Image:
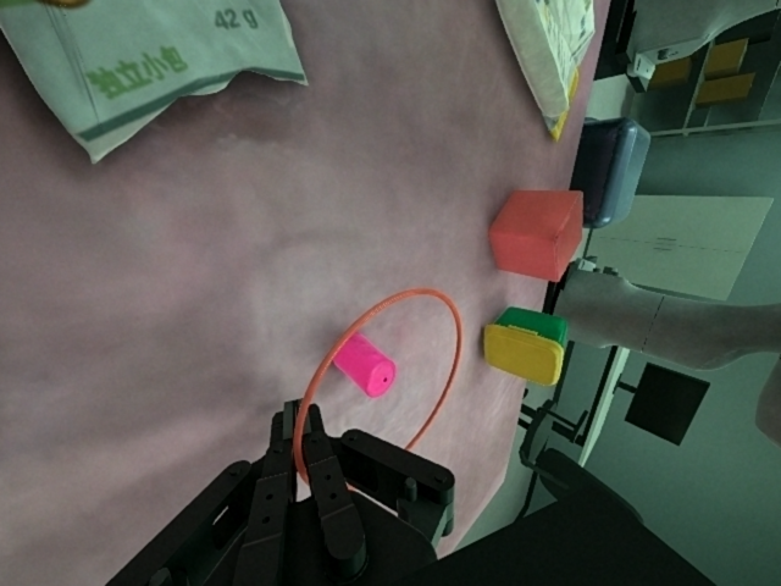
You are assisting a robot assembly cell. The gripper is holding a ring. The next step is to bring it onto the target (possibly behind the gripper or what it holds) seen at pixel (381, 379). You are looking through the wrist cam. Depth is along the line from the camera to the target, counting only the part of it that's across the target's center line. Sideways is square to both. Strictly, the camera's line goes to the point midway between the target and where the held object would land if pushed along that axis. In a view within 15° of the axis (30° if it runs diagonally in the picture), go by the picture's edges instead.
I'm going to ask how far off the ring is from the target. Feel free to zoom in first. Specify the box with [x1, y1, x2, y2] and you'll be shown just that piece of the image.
[170, 220, 510, 560]
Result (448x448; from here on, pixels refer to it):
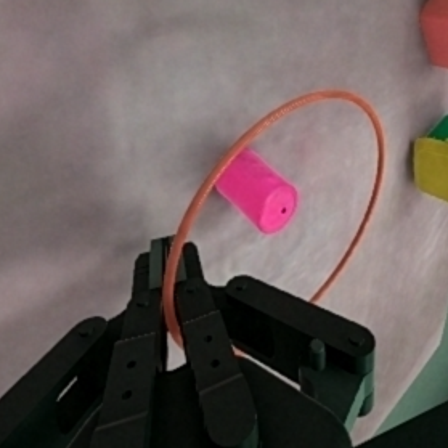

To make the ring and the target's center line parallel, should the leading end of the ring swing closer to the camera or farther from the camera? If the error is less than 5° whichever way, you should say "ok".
ok

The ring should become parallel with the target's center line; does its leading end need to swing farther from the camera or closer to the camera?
Farther

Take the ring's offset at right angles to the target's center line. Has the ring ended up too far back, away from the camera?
Yes

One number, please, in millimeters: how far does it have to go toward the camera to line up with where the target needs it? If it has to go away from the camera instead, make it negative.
+8.1 mm

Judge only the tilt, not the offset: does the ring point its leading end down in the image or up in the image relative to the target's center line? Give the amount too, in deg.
1.0° up

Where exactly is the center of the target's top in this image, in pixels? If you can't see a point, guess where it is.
[279, 209]

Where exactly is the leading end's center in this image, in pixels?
[296, 223]

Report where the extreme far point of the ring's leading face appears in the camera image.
[344, 258]

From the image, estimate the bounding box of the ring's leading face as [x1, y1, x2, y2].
[162, 89, 380, 355]

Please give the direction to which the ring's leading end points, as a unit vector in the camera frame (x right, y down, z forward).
[-0.68, -0.31, 0.67]

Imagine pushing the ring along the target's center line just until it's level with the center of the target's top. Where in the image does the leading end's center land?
[286, 215]
